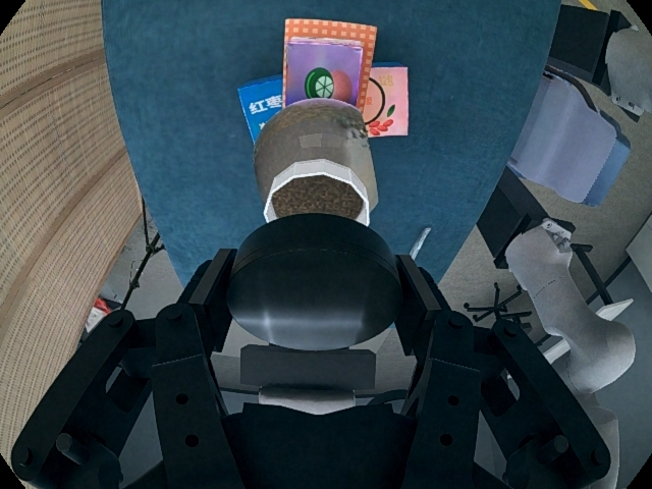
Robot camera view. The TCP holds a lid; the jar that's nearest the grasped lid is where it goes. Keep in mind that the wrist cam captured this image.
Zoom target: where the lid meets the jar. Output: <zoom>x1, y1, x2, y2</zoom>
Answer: <zoom>140, 60, 450, 370</zoom>
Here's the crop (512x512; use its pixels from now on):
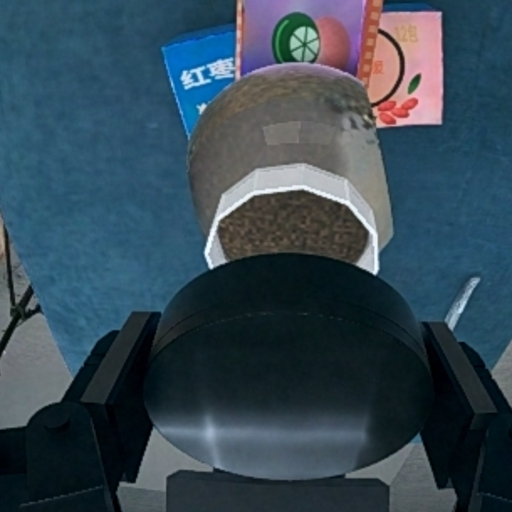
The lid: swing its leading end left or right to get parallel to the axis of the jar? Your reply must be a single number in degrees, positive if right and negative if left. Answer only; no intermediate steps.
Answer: 0.6
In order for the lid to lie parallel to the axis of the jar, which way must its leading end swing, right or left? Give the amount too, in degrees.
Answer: Right, 0.6 deg
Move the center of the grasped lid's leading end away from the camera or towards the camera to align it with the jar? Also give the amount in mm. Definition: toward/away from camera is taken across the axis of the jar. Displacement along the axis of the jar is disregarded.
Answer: Away, 7.9 mm
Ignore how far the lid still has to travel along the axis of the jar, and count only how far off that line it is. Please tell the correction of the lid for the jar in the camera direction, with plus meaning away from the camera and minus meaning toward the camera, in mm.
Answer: +7.9 mm
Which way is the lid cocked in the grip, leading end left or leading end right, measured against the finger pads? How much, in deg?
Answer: Right, 0.2 deg
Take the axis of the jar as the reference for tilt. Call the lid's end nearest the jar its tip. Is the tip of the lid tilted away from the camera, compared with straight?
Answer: Yes
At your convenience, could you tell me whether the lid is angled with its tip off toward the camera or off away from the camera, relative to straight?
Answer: Away
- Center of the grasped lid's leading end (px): (288, 360)
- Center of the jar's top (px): (292, 261)
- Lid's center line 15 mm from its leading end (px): (288, 412)
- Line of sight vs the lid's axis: 49.7 deg
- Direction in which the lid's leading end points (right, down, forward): [-0.02, -0.67, 0.74]
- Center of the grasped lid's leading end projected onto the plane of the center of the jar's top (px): (292, 242)
